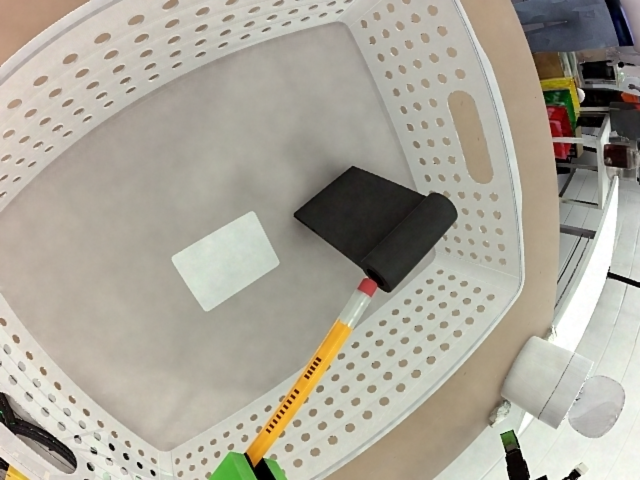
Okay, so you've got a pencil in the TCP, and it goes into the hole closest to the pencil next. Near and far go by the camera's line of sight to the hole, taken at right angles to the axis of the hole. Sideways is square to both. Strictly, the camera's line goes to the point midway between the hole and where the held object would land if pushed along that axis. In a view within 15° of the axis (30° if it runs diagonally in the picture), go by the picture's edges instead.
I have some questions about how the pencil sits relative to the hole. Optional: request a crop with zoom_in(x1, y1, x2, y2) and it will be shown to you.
zoom_in(310, 240, 420, 350)
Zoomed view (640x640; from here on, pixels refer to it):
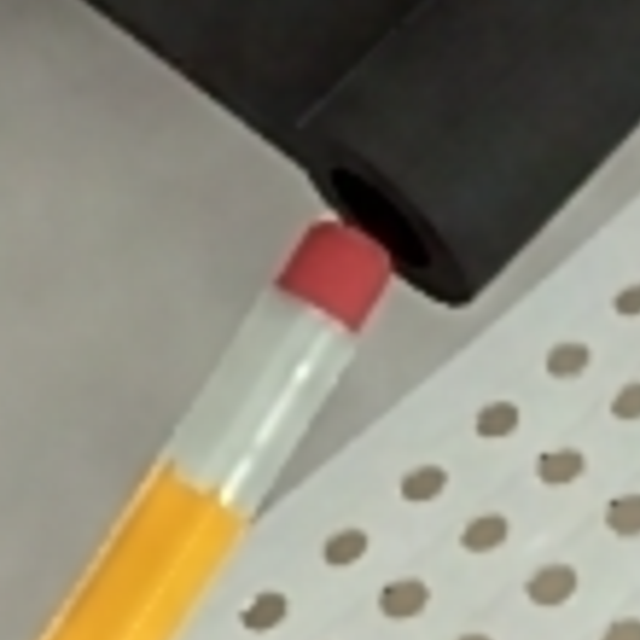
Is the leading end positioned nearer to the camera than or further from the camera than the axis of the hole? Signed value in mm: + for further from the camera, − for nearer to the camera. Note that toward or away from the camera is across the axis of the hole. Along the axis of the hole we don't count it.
-4.9
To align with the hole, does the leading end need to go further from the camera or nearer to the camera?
Further
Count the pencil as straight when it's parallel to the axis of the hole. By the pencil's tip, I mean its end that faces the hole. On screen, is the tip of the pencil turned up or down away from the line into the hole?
up
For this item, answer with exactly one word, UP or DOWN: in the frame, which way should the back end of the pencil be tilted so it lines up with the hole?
UP
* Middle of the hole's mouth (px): (379, 218)
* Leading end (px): (358, 238)
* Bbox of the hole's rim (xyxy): [330, 167, 429, 267]
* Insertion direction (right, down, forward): [0.73, -0.64, 0.21]
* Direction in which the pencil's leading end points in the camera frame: [0.54, -0.82, 0.21]
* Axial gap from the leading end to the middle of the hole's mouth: 3.3 mm
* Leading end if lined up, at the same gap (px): (346, 250)
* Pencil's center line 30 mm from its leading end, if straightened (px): (30, 547)
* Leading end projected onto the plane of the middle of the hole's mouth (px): (392, 204)
